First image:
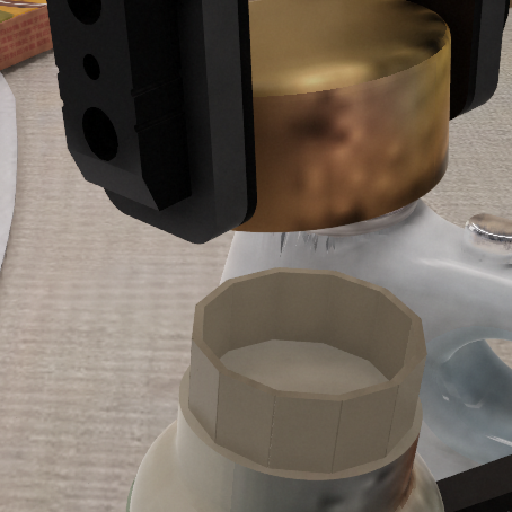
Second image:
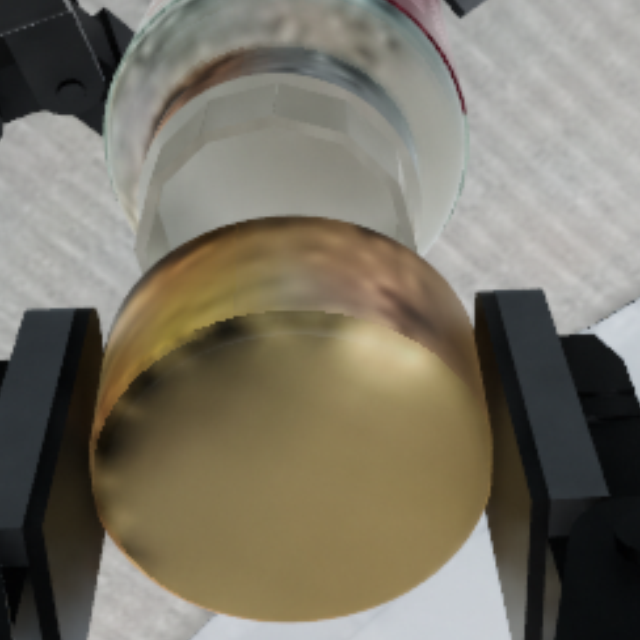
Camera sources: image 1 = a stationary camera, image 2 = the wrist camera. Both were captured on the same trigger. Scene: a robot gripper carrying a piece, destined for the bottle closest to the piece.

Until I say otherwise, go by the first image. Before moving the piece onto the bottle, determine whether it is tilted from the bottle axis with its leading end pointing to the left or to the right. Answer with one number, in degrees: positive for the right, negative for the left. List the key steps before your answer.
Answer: Leading end at x=290, y=168
10 mm back along its center line: x=288, y=98
If it were straight, that would be at x=297, y=100
The difference has a component of 9.3 px to the left
At about 7.7 px/mm, that's 9.3 / 7.7 = 1.2 mm
Its rear end leans asin(1.2 / 10) = 7° that way, so its leading end points to the right
Answer: 7

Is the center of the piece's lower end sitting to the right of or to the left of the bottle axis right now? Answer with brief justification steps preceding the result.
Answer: Leading end at x=290, y=168, bottle at x=307, y=328
Gap along the axis ≈ 26.0 mm
Pushed straight on, it lands at x=276, y=323
Its miss has a component of 31.6 px to the left
Scale that way ≈ 6.79 px/mm
Offset = 31.6 / 6.79 = 4.7 mm
Answer: left

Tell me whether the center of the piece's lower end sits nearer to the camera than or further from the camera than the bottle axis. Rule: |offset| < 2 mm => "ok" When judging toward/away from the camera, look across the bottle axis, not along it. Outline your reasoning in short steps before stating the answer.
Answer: The first image: leading end at x=290, y=168, bottle at x=307, y=328
The second image: leading end at x=293, y=374, bottle at x=275, y=249
Let g be the gap along the axis, d the offset away from the first image's camera, and s the offset to the right in the first image
s ≈ -4.7 mm
In the first image it looks 21.6 mm out along the axis: 0.82 g + 0.57 d + 0.01 s = 21.6
In the second image it looks 3.1 mm across the axis (right is positive): -0.68 d - 0.74 s = 3.1
Solving: g = 26.0 mm, d = 0.6 mm
Answer: ok

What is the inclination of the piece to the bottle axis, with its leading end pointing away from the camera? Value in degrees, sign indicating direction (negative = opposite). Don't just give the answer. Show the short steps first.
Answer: If it were straight, the piece would be seen about 63° from end-on
It's seen about 67° from end-on
Its rear end leans 67 - 63 = 4° further from the camera, so its leading end points nearer to the camera
Answer: -4
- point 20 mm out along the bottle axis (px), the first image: x=321, y=211
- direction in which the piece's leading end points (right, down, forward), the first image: [0.15, 0.85, 0.51]
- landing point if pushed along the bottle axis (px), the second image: x=298, y=276

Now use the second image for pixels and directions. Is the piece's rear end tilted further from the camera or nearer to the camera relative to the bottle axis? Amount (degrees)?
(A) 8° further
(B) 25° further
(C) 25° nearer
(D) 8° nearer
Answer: A

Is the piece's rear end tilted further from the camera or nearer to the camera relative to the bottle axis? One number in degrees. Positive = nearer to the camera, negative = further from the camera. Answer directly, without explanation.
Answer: -8
